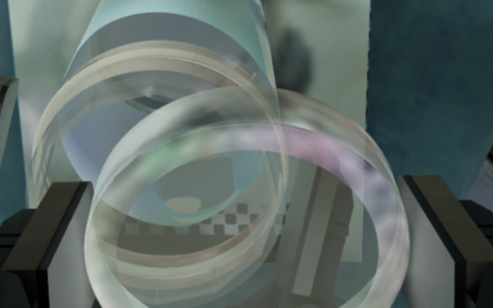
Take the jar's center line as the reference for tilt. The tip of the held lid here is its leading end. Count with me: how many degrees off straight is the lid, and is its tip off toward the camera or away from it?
5 degrees, toward the camera.

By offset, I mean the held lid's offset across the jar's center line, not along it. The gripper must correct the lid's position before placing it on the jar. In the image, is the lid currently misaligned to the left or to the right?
To the right

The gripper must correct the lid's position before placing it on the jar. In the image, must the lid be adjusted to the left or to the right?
To the left

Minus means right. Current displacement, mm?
-17 mm

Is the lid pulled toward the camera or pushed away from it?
pulled

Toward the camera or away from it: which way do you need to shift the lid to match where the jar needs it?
Away
